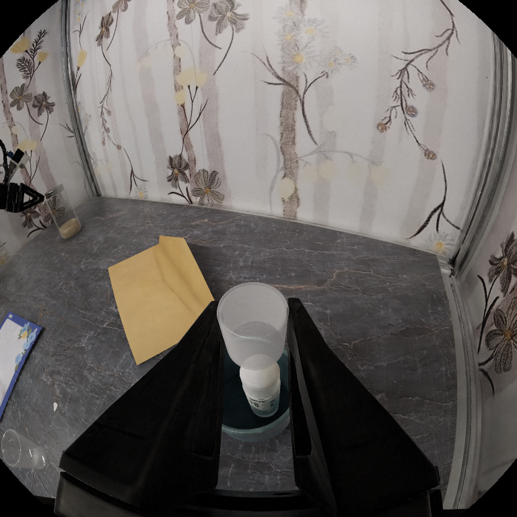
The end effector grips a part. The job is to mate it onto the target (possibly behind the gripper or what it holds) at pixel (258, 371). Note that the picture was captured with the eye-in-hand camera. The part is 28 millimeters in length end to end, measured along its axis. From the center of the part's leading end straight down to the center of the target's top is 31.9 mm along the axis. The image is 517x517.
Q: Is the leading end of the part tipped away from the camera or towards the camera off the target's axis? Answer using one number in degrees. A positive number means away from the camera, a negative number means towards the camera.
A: 3

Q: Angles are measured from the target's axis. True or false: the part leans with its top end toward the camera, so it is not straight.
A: True
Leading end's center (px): (255, 343)
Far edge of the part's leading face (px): (252, 320)
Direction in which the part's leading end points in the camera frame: [0.03, 0.75, 0.66]
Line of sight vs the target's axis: 22 degrees
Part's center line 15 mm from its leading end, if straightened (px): (252, 325)
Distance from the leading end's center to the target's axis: 0 mm
